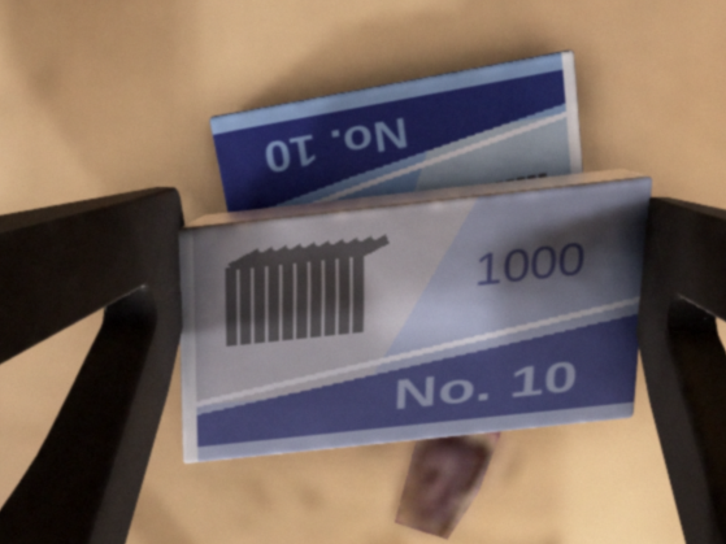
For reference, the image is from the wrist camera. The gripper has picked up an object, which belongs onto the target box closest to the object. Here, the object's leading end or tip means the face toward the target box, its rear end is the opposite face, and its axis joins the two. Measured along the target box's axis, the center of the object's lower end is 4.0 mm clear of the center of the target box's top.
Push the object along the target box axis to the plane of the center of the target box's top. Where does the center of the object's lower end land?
[407, 294]
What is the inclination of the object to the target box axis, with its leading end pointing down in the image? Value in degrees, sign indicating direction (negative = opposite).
1
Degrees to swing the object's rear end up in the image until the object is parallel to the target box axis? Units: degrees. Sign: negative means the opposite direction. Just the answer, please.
-1
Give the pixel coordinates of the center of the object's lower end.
[407, 301]
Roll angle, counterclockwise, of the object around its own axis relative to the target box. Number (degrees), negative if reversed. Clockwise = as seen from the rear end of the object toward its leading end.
-4
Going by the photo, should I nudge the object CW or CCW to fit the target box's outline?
Nudge it 4° CCW.
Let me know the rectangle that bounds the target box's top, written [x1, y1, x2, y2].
[199, 47, 602, 341]
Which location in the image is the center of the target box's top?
[405, 201]
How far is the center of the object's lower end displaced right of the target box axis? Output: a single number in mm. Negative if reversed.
0.3
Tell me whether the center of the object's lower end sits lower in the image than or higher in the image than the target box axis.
Lower
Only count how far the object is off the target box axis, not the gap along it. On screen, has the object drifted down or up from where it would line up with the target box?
Down
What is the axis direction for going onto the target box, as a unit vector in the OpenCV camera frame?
[0.01, -0.23, 0.97]
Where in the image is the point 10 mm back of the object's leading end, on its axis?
[408, 320]
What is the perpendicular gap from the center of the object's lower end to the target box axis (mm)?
14.3 mm
